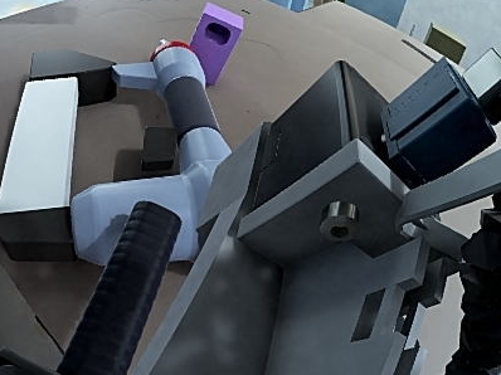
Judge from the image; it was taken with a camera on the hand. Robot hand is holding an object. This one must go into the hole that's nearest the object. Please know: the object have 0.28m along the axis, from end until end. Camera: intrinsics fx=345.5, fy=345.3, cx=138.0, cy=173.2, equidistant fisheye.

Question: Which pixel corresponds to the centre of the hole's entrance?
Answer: (217, 33)
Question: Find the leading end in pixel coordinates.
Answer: (157, 216)
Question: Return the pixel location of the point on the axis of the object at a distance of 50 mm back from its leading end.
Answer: (127, 289)
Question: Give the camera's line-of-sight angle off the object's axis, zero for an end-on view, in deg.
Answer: 50 deg
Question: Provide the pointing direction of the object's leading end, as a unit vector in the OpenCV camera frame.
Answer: [0.32, -0.63, 0.71]
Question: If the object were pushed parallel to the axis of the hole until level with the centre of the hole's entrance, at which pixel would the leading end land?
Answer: (210, 31)
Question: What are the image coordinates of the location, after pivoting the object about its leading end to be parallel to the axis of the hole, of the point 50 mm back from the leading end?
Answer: (132, 294)
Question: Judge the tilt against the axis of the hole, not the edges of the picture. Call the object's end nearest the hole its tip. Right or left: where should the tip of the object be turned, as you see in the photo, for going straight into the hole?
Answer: left
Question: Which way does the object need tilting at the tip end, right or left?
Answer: Left
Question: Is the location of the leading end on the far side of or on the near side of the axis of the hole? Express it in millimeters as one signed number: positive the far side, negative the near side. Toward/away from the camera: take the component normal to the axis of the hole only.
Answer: -1
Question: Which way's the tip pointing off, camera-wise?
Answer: Away from the camera.
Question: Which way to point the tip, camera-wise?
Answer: Toward the camera.
